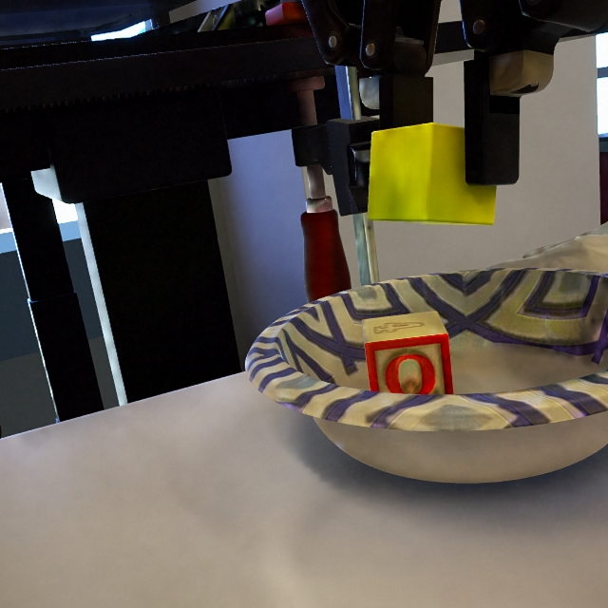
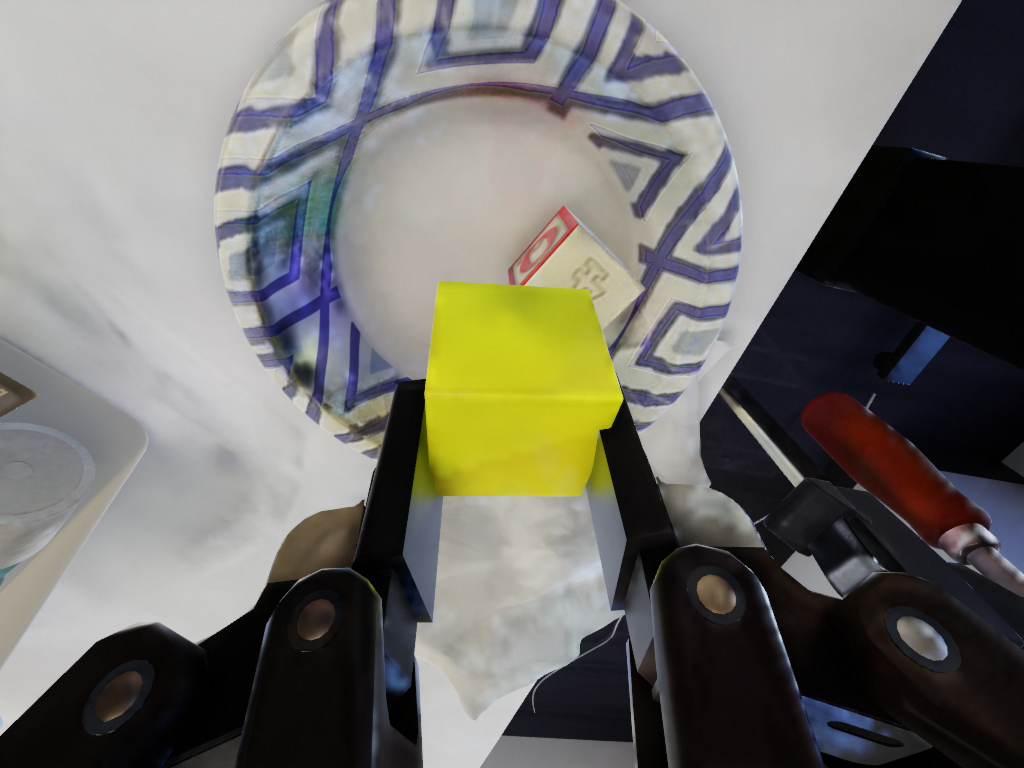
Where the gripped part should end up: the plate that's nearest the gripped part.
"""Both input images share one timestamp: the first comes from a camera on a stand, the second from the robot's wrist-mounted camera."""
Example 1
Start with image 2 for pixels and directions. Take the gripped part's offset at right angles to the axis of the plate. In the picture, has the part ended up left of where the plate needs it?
No

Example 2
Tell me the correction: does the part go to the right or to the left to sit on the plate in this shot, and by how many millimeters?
To the left, 5.3 millimeters

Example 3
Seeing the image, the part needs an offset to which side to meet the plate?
The left

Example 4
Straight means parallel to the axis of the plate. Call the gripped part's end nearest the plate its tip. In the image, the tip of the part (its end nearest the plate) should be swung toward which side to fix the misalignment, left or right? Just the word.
right

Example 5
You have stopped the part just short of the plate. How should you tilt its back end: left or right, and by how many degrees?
Left, 2°

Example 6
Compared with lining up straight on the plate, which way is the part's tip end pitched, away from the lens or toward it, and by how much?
Toward the lens, 14°

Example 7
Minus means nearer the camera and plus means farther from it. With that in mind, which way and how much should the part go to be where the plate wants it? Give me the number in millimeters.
+6.6 mm

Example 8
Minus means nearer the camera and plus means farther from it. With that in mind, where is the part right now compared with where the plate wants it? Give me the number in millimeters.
-6.6 mm

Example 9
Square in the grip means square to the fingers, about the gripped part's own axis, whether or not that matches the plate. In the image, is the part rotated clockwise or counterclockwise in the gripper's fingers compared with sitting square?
clockwise

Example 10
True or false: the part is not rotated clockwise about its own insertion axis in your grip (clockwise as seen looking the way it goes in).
False
